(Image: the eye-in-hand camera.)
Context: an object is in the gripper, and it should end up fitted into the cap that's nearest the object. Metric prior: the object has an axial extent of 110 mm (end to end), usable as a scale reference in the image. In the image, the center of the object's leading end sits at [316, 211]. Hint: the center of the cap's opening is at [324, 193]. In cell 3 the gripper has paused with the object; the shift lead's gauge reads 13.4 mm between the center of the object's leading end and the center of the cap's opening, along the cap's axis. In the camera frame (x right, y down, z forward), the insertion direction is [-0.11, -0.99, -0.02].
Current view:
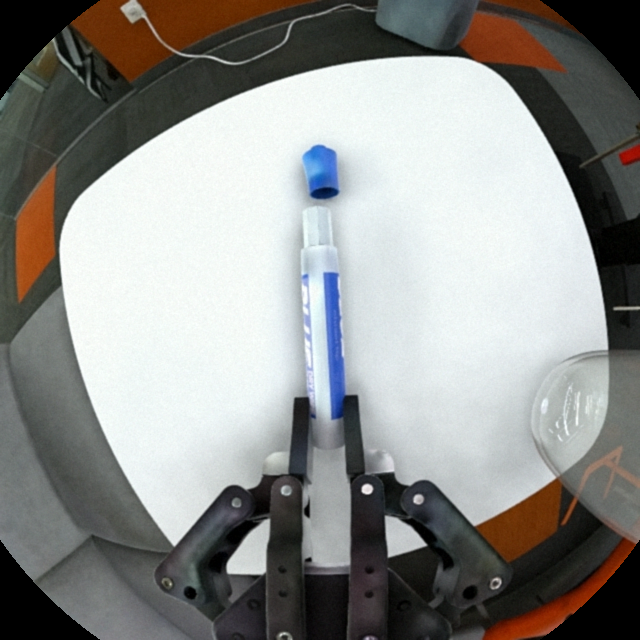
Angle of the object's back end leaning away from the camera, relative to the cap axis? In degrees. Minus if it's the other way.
0
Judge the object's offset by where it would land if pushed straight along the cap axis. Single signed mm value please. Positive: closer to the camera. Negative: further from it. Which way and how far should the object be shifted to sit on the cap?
-9
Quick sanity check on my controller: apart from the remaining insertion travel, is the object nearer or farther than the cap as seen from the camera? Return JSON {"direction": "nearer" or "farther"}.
{"direction": "nearer"}
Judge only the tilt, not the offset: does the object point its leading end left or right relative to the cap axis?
right
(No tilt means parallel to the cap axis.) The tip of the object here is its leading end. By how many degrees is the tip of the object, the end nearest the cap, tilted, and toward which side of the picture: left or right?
3° to the right
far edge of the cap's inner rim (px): [324, 198]
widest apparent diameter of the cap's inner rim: 28 px
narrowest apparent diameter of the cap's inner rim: 11 px
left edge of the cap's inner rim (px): [310, 194]
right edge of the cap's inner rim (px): [338, 191]
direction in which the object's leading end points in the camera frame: [-0.05, -1.00, -0.03]
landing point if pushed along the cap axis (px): [313, 186]
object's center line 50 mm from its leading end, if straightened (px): [328, 317]
